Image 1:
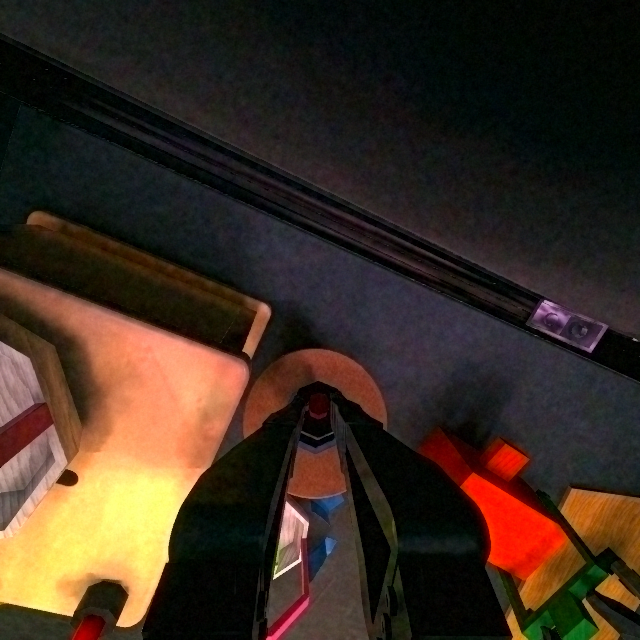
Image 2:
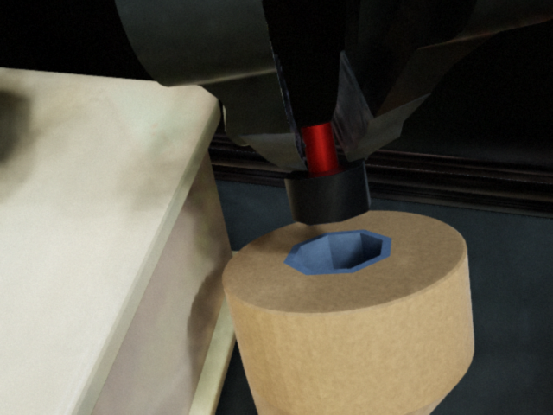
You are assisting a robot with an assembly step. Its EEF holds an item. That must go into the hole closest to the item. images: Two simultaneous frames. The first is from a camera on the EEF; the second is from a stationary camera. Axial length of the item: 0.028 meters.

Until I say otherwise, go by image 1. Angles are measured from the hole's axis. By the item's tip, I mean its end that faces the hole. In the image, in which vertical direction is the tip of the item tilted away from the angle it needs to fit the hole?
Down
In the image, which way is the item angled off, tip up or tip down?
Tip down
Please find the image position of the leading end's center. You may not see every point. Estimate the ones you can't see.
(317, 412)
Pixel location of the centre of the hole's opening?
(315, 417)
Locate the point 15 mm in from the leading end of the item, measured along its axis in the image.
(318, 408)
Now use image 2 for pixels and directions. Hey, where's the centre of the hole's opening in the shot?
(337, 250)
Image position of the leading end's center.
(332, 212)
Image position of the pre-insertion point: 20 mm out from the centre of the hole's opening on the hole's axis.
(328, 191)
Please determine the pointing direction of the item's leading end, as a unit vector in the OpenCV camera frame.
[0.21, 0.95, 0.23]
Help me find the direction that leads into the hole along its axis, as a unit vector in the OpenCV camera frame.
[0.19, 0.94, 0.28]
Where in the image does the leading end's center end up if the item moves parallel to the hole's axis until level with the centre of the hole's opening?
(338, 248)
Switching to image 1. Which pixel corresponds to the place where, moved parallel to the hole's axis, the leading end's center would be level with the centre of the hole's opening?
(316, 414)
